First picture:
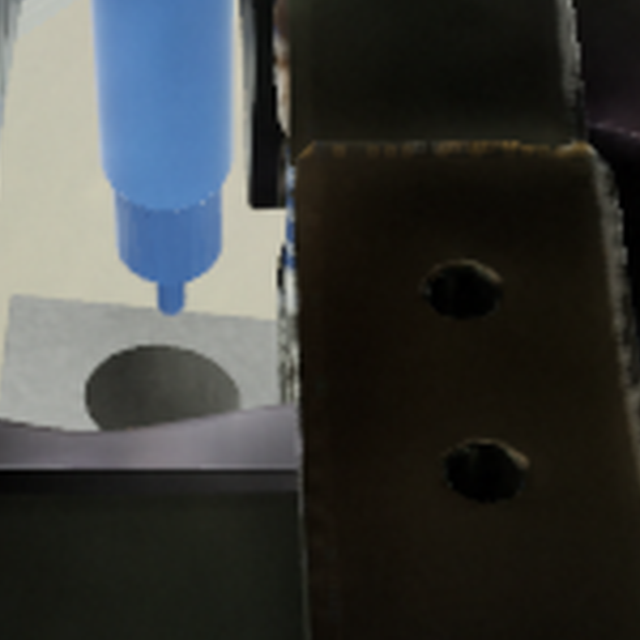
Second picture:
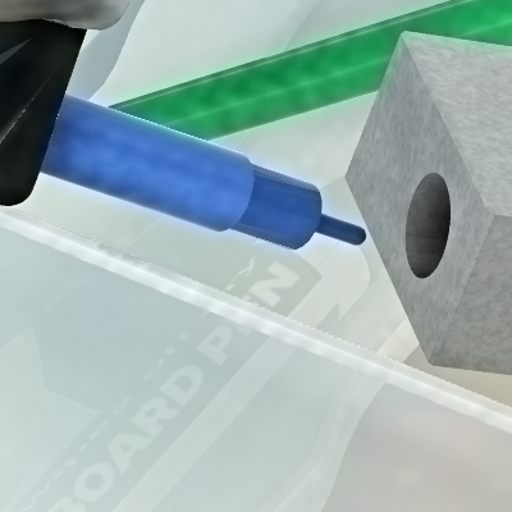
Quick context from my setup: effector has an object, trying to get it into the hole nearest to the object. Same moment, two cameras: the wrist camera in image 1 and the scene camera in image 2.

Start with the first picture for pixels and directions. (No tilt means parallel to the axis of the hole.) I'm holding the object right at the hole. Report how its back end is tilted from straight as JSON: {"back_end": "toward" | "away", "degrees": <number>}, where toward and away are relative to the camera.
{"back_end": "toward", "degrees": 15}

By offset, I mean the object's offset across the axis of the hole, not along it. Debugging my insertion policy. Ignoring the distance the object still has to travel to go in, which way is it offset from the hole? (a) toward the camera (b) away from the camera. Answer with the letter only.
b

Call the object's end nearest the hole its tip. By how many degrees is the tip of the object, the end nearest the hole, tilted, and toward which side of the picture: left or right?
5° to the right
